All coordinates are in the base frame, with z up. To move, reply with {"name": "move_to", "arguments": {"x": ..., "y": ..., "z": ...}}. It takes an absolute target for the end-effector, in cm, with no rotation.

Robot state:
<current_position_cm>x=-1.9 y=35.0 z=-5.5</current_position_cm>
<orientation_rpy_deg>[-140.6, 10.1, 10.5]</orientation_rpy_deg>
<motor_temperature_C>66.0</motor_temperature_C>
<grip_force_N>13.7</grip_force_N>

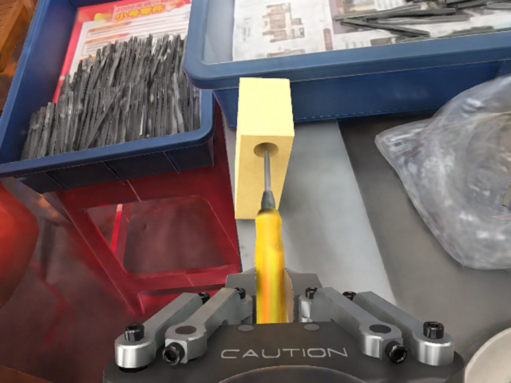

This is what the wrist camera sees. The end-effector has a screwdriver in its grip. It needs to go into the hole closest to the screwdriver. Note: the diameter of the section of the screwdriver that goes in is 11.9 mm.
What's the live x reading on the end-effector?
-1.9
